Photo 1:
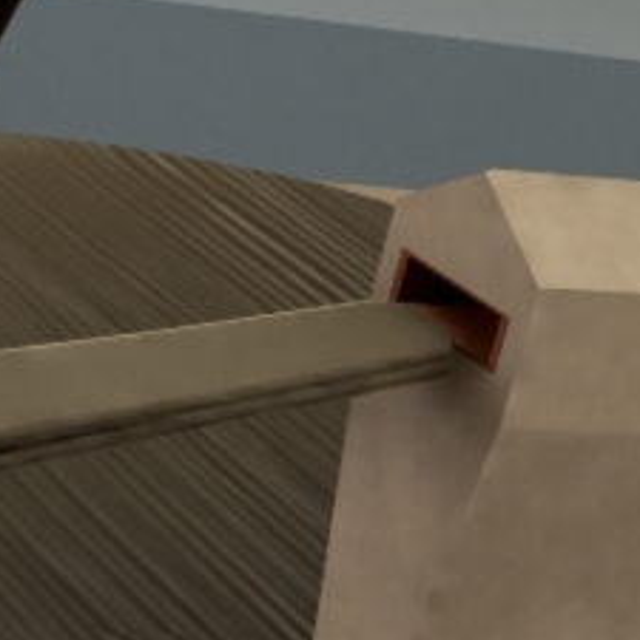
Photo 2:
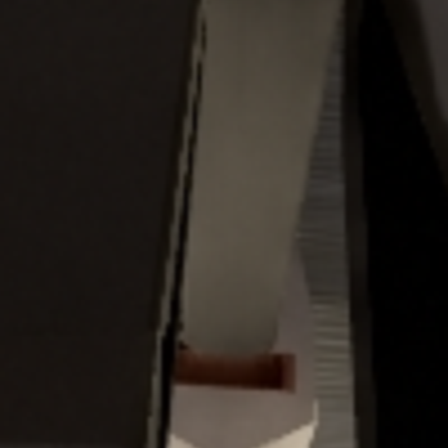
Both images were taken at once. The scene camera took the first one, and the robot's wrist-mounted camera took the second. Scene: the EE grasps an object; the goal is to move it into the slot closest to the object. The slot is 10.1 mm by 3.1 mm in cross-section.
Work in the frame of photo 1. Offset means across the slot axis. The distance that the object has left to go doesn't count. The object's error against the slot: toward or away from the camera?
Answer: Away
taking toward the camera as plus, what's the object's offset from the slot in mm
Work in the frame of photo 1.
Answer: -0.6 mm
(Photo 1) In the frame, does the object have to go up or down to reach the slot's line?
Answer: It has to go up in the frame.
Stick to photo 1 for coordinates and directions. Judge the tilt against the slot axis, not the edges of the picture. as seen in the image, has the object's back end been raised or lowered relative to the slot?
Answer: it's been lowered.
